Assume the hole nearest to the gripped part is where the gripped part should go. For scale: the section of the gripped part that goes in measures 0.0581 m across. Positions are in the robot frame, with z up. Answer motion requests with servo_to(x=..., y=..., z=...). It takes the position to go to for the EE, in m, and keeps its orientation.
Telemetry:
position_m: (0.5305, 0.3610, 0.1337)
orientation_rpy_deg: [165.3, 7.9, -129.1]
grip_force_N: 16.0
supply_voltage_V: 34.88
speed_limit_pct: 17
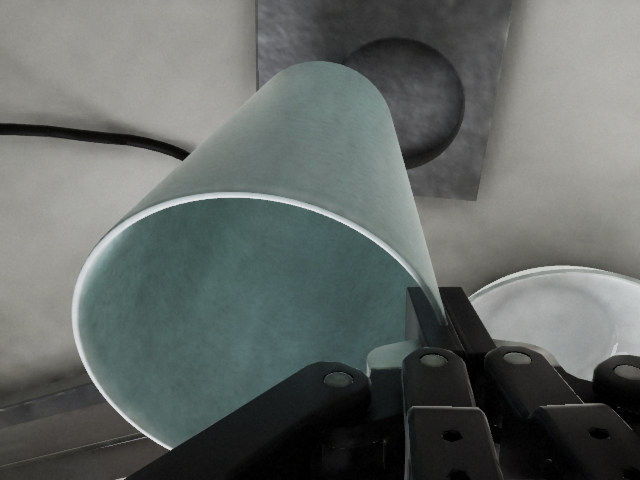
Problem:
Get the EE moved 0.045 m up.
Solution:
servo_to(x=0.5305, y=0.3610, z=0.1787)
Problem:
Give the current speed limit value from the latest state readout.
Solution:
17%
